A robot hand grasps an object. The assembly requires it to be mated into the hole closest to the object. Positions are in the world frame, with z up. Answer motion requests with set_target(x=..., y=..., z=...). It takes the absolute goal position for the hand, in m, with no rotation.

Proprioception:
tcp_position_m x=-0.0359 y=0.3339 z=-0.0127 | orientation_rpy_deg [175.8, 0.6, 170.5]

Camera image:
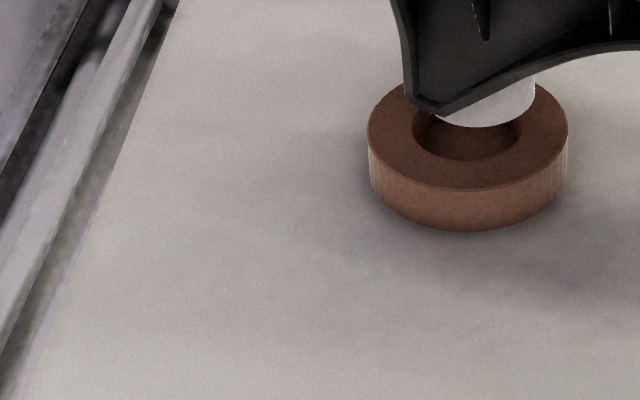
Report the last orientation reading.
[175.8, 0.6, 170.5]
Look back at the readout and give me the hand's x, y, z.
x=-0.0359 y=0.3339 z=-0.0127
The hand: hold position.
set_target(x=-0.0359, y=0.3339, z=-0.0127)
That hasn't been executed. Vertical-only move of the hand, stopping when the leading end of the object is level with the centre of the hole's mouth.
set_target(x=-0.0359, y=0.3339, z=-0.0215)
